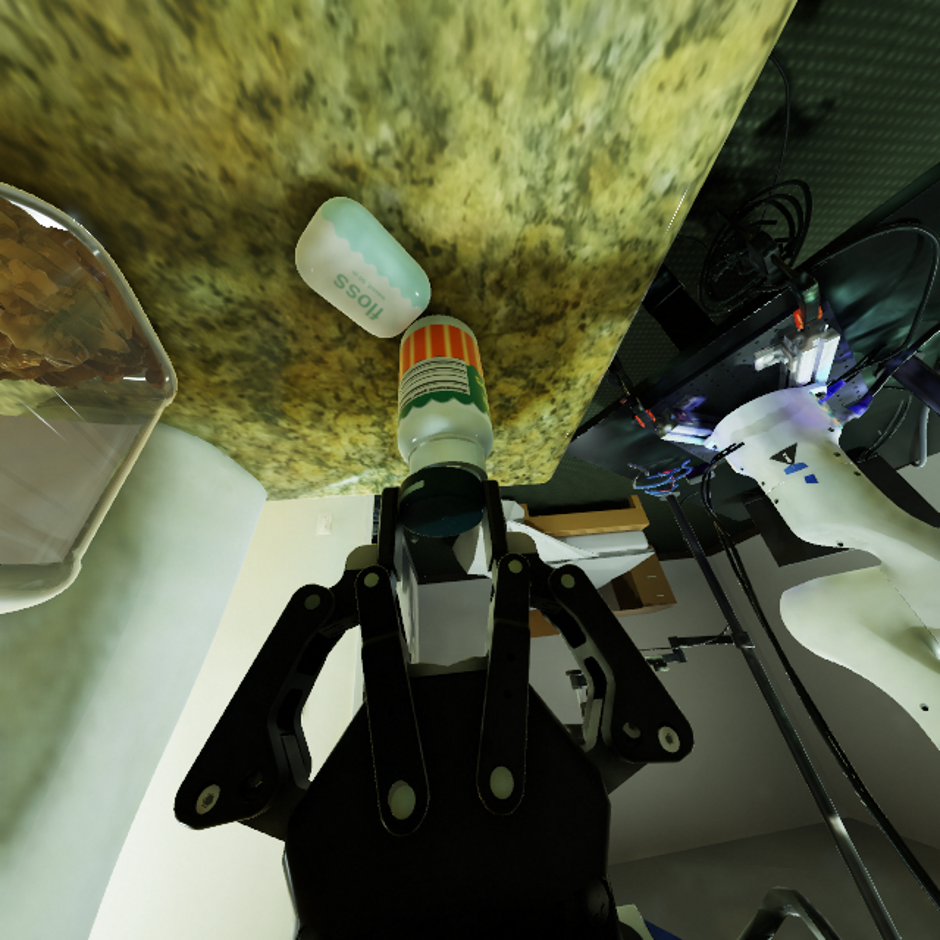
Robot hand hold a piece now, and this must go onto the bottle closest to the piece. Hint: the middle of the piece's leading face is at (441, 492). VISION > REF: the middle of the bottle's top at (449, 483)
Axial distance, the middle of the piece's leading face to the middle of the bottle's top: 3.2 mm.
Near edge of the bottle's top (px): (448, 461)
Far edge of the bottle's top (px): (450, 501)
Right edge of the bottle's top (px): (488, 480)
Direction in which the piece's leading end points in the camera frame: [-0.09, -0.78, 0.62]
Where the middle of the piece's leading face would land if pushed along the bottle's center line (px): (441, 486)
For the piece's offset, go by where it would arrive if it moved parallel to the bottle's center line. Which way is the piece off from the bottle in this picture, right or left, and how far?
Left, 4.1 mm
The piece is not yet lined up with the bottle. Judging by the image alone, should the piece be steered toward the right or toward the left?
Toward the right
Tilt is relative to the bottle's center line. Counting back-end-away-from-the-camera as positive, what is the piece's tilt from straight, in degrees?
-6 degrees
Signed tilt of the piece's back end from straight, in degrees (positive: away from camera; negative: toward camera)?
-6°
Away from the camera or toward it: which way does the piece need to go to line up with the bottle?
toward
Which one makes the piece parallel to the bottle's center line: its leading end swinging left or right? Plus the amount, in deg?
Left, 1°
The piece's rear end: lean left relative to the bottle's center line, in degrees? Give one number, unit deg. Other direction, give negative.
1
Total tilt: 6°
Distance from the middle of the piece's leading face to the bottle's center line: 4.7 mm
